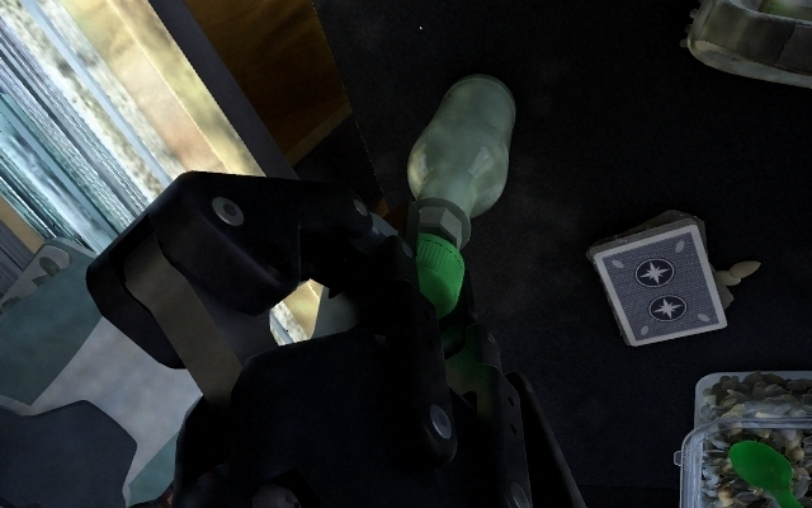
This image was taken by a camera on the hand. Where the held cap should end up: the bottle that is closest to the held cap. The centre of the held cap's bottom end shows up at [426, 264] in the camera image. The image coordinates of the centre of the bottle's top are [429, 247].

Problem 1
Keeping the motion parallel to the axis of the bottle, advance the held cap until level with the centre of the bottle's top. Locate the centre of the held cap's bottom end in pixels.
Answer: [431, 248]

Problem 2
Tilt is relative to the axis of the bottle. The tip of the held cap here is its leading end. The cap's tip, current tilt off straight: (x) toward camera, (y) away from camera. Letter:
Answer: x

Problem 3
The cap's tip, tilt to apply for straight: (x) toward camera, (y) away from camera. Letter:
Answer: y

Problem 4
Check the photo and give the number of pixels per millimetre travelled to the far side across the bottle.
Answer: 2.3
